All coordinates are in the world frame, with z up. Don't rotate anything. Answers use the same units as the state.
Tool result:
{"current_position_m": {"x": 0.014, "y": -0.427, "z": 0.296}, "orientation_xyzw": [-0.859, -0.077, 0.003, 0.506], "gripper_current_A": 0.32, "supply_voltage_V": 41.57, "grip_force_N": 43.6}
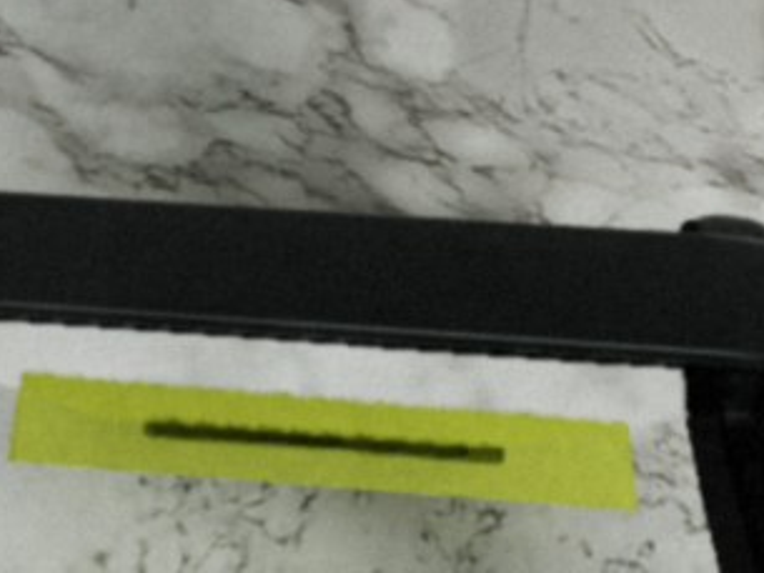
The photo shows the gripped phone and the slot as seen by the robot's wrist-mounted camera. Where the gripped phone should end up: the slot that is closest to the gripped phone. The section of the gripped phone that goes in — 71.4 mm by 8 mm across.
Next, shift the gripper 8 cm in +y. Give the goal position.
{"x": 0.014, "y": -0.347, "z": 0.296}

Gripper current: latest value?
0.32 A
